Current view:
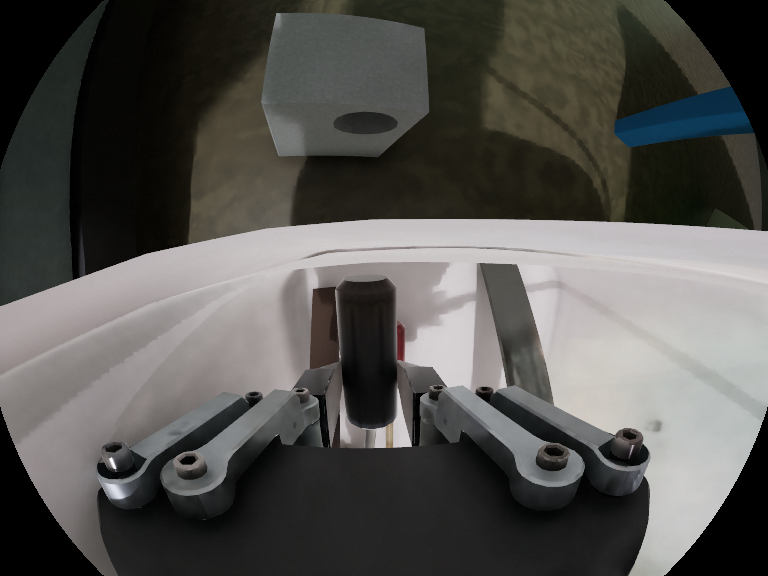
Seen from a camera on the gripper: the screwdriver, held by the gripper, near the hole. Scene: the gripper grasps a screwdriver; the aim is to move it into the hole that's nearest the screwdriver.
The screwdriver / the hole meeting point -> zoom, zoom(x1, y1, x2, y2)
zoom(160, 60, 600, 500)
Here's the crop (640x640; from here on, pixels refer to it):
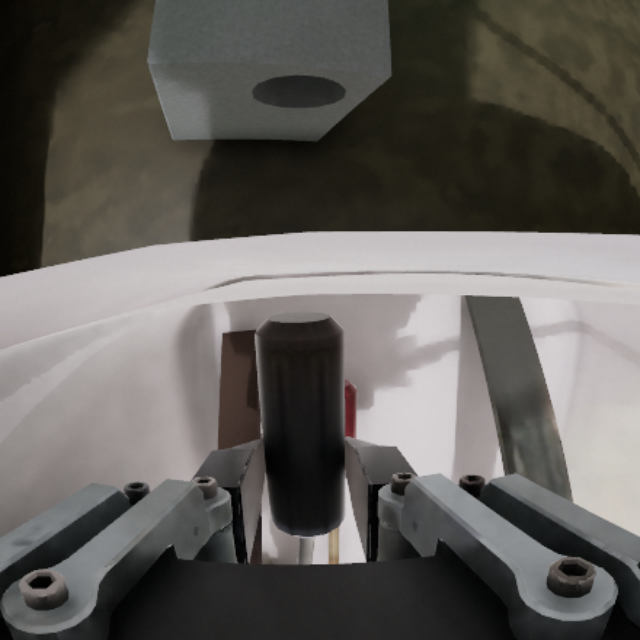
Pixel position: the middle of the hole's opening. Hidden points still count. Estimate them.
[298, 93]
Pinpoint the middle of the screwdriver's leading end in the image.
[299, 316]
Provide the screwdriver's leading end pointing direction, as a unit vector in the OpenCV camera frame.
[-0.01, -0.98, -0.20]
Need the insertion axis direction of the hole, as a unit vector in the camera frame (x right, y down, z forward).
[0.00, -0.98, -0.21]
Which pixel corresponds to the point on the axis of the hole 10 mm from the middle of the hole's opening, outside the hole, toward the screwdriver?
[298, 123]
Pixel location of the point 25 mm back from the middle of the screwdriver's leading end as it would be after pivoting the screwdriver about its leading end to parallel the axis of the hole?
[301, 393]
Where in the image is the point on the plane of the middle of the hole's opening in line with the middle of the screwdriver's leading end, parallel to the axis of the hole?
[299, 95]
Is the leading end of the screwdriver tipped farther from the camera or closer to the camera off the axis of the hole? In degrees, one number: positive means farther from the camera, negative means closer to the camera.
1
